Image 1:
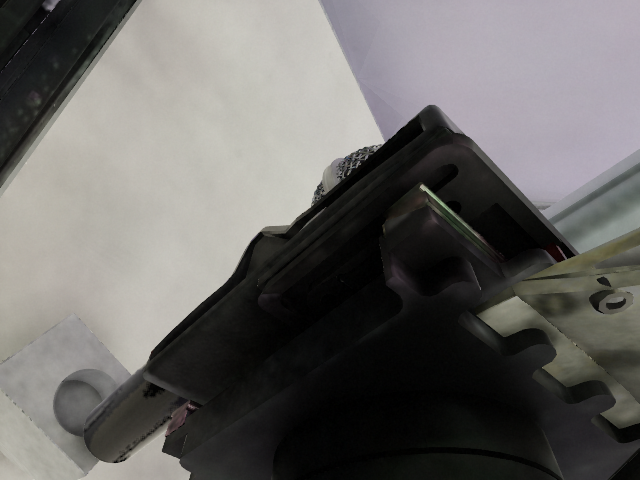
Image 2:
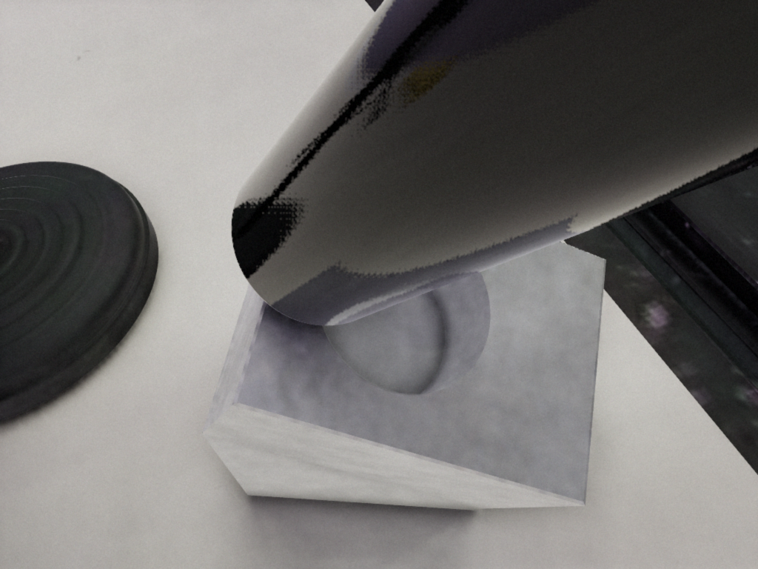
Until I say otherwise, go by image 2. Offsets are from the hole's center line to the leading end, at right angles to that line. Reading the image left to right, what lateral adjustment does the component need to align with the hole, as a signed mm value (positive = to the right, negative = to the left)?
+20.9 mm
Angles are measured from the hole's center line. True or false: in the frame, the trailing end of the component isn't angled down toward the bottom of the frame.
False
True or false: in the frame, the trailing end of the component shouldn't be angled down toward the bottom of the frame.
True
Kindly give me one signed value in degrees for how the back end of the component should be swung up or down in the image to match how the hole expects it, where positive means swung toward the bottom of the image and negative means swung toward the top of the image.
-5.7°
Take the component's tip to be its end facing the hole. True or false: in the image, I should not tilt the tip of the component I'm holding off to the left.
True
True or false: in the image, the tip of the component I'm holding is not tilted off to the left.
False
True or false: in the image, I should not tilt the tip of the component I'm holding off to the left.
True
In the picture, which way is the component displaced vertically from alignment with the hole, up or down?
Up
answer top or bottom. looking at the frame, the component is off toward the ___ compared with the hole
top
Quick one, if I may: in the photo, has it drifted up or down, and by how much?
Up, 9.2 mm
